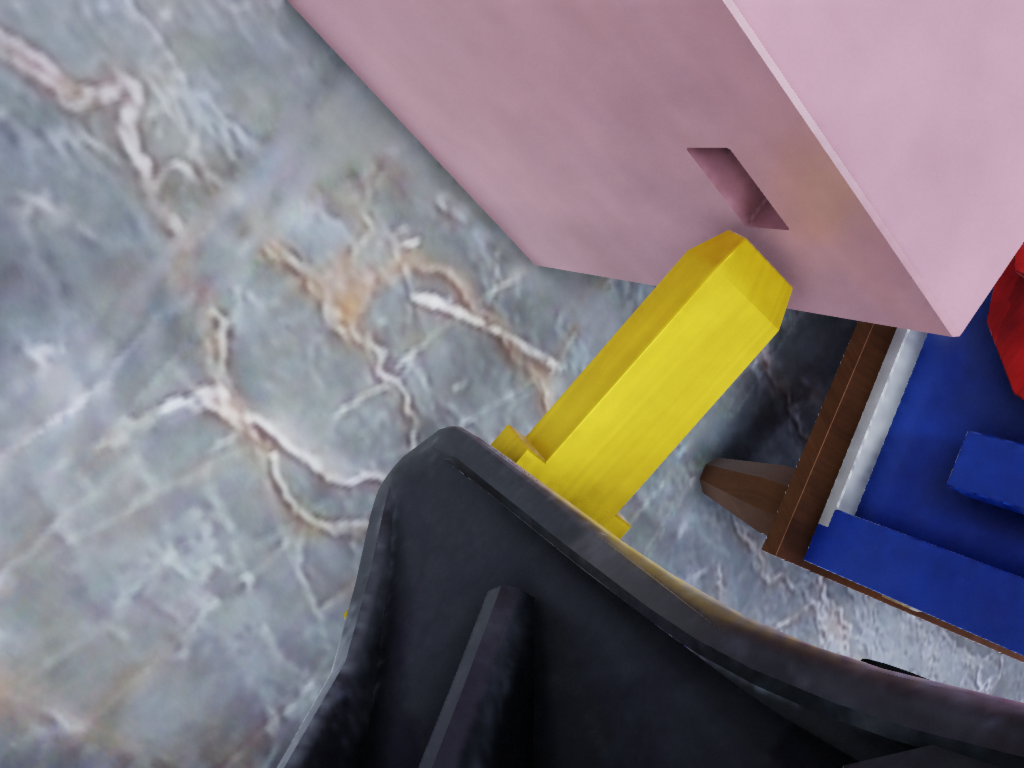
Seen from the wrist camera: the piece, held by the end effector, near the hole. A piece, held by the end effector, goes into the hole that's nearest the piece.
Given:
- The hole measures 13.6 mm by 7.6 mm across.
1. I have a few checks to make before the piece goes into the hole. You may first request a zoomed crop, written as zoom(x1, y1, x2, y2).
zoom(410, 50, 930, 570)
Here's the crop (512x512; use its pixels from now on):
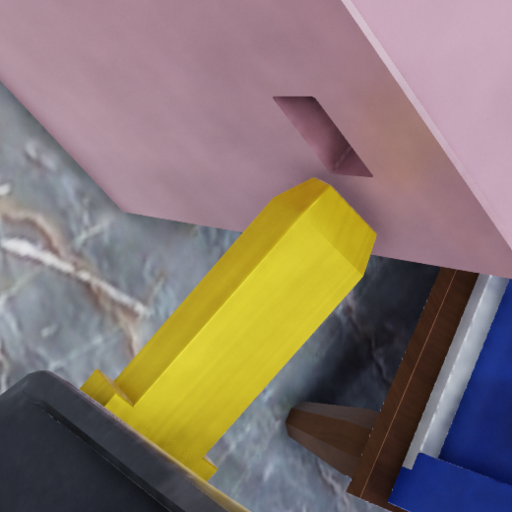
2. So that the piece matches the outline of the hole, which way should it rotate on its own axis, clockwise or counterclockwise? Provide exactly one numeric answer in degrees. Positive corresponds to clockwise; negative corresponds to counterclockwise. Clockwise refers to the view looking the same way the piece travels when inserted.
0.1
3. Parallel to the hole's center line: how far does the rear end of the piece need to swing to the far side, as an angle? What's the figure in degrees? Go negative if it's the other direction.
-14.9
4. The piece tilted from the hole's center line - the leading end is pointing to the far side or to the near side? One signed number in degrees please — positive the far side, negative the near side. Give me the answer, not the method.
-14.9
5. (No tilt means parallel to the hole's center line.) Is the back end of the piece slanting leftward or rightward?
It slants leftward.
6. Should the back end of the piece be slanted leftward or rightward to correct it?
It should be slanted rightward.
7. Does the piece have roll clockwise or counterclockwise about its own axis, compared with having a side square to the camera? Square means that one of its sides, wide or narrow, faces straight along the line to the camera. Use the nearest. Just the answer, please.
Clockwise
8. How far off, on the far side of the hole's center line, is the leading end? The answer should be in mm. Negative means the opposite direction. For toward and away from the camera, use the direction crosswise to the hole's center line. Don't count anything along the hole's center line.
2.8
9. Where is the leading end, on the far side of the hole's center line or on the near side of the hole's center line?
Far side
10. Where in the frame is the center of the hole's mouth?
[322, 137]
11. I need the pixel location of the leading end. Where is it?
[346, 205]
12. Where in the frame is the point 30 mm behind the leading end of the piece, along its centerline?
[181, 393]
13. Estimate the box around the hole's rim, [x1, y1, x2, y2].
[271, 96, 374, 177]
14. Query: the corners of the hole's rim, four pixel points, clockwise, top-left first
[271, 96], [314, 96], [374, 177], [330, 173]
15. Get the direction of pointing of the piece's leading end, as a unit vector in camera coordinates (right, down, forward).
[0.65, -0.75, -0.08]
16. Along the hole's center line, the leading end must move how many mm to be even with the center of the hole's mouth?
4.1 mm
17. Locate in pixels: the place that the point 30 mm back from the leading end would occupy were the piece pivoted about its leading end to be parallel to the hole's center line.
[200, 403]
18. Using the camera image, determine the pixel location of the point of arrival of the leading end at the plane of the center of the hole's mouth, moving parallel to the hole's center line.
[365, 179]
